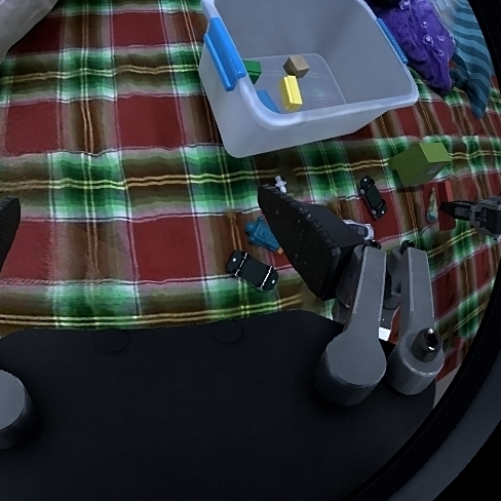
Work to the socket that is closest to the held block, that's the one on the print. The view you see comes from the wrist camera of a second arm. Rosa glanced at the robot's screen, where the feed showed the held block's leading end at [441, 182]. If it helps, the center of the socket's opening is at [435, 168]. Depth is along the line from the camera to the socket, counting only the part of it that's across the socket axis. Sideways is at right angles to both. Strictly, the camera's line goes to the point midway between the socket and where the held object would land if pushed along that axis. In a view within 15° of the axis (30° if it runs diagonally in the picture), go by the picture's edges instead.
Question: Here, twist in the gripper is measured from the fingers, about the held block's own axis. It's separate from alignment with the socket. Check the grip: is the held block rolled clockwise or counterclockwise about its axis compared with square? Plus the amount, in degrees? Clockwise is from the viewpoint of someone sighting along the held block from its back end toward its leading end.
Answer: Hard to tell from this view: probably between 13° clockwise and 21° counterclockwise. I'd look again from closer, or from another side.
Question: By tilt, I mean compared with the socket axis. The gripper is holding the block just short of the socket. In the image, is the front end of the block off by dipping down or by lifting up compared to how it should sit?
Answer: up
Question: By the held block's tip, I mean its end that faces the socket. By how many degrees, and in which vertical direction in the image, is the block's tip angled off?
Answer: 16° up
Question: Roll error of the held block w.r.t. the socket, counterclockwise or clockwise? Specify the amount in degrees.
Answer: Unclear from this view: somewhere between 8° clockwise and 26° counterclockwise. I'd look again from closer, or from another side.
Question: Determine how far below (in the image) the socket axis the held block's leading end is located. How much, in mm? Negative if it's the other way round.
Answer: 0
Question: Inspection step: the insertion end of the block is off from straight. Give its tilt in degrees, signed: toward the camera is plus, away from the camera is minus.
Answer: 10°
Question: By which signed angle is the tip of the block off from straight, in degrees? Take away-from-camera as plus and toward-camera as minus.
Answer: -10°
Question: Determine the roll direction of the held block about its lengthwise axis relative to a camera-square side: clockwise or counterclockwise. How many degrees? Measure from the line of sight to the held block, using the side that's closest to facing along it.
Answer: Unclear from this view: probably between 4° counterclockwise and 37° counterclockwise. I'd look again from closer, or from another side.
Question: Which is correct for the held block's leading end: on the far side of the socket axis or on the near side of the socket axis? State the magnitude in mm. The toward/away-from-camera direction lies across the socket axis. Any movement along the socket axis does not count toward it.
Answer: Hard to tell from this view: somewhere between 21 mm to the near side and 2 mm to the far side. A closer look or another angle would help.
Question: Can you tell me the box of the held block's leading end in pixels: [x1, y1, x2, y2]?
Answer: [433, 180, 448, 184]
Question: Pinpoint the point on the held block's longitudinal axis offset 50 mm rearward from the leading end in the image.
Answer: [447, 217]
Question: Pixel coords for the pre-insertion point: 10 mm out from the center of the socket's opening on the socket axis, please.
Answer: [438, 174]
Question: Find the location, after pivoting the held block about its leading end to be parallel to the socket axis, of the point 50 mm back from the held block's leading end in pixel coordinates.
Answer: [455, 213]
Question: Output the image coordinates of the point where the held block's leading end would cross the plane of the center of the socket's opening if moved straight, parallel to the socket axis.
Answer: [435, 168]
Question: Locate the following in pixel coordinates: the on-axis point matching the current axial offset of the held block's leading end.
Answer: [441, 182]
